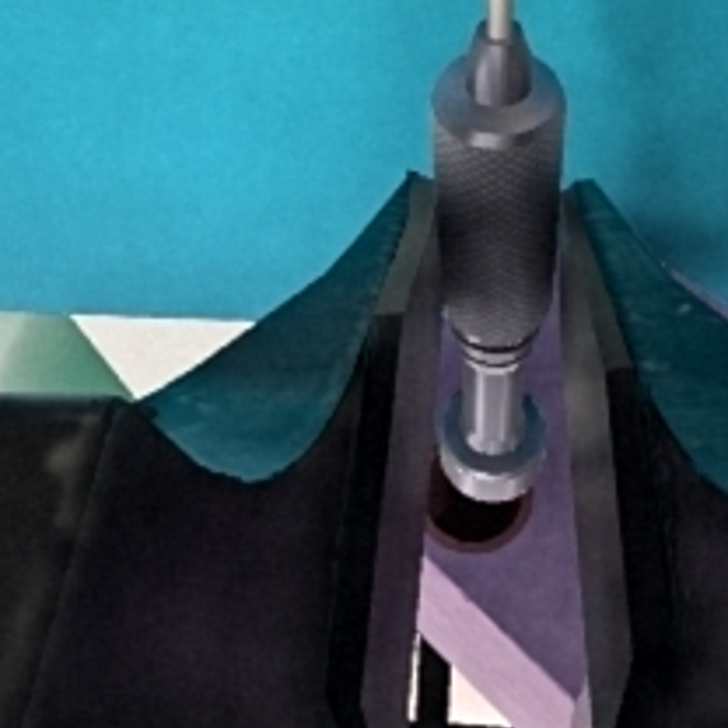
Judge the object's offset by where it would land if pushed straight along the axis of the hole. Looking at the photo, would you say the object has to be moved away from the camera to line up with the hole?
Yes
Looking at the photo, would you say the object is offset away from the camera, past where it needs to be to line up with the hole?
No
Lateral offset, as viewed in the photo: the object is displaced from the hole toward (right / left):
Right
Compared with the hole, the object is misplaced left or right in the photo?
Right
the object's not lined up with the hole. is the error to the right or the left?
to the right
